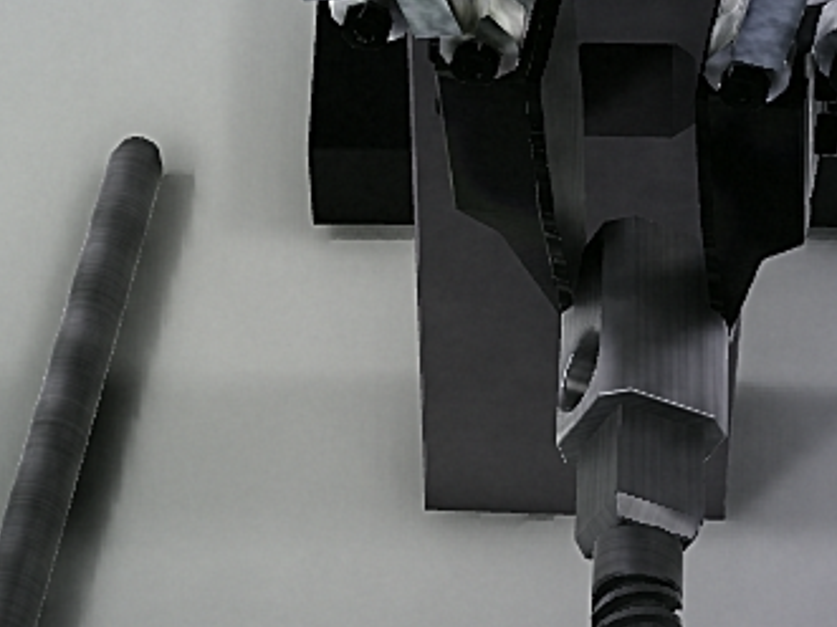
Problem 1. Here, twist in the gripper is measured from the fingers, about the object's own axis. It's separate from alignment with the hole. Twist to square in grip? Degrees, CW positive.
-29°
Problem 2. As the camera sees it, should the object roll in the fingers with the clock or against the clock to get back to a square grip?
against the clock
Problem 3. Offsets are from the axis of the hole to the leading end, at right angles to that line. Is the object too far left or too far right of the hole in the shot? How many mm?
Right, 3 mm
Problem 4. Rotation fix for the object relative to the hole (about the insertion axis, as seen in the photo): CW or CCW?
CCW
